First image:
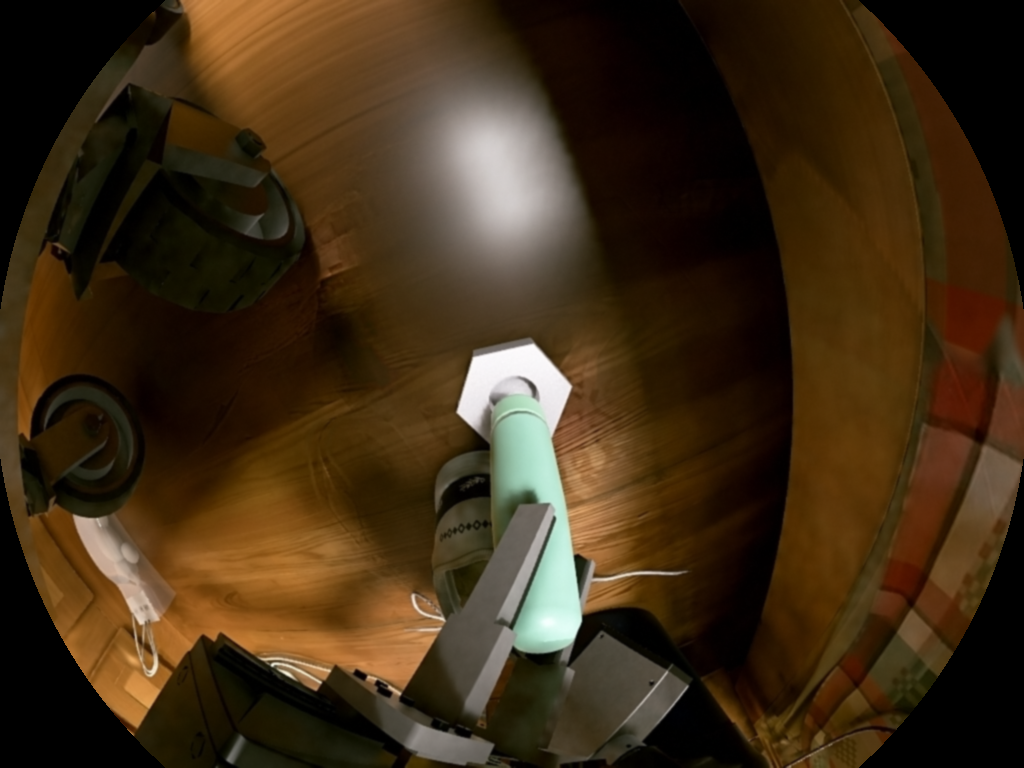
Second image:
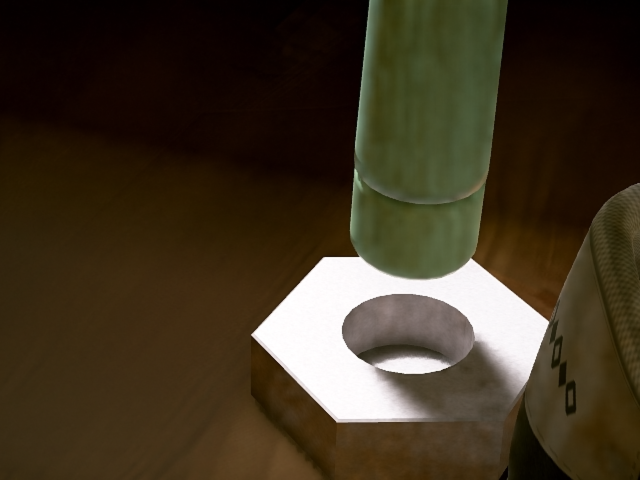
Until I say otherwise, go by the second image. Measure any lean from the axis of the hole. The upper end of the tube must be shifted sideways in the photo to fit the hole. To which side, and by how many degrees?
Left, 2°
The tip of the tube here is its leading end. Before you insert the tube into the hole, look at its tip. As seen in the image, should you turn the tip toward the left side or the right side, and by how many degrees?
The right side, 2 degrees
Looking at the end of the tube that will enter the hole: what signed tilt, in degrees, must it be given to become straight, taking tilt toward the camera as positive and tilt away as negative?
4°
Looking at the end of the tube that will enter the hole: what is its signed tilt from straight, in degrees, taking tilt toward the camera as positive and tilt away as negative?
-4°
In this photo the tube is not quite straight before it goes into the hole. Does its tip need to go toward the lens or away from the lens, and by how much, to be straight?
Toward the lens, 4°
